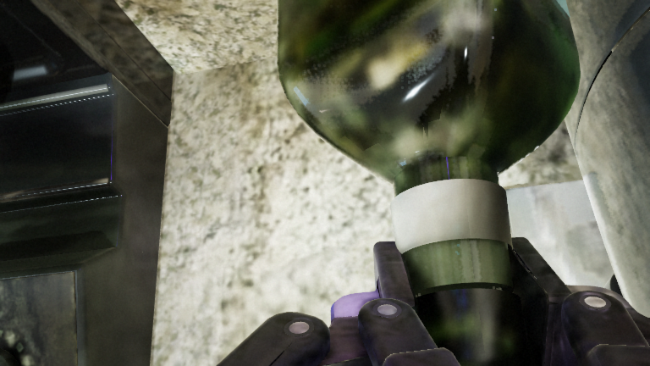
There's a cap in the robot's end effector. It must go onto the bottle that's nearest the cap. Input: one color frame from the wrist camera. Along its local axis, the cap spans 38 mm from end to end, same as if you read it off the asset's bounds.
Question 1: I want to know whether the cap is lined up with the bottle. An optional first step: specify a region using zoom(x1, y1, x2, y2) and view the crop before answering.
zoom(370, 176, 560, 366)
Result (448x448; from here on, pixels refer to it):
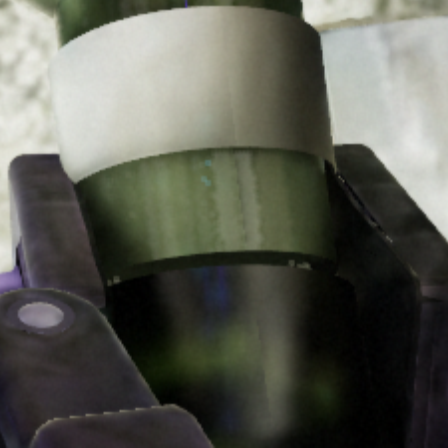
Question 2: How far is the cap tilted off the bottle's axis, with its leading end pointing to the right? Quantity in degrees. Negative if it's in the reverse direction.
0.4
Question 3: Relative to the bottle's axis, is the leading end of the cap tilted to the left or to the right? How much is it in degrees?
0.4° right
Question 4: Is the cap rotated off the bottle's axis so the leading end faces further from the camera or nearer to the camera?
Further
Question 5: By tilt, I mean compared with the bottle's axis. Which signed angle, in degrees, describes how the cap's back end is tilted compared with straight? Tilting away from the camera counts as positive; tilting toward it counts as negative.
-3.6°
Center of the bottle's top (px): [211, 281]
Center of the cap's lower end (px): [211, 306]
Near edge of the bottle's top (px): [207, 252]
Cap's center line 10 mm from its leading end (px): [223, 398]
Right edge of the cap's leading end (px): [356, 294]
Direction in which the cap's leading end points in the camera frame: [-0.02, -0.89, 0.45]
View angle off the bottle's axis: 78.0°
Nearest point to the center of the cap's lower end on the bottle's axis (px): [214, 305]
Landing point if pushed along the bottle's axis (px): [208, 282]
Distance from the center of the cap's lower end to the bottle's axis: 0.5 mm
